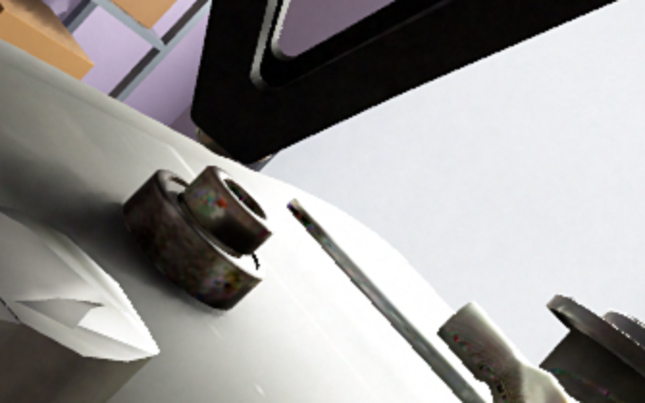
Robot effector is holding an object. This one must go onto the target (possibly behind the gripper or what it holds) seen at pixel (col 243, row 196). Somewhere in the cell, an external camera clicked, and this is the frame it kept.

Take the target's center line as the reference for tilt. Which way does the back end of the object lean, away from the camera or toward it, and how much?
Toward the camera, 17 degrees.
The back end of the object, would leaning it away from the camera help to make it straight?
Yes
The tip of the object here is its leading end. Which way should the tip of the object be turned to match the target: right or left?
Left
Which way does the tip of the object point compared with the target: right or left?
Right
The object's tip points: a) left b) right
b
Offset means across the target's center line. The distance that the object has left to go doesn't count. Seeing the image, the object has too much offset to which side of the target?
The left
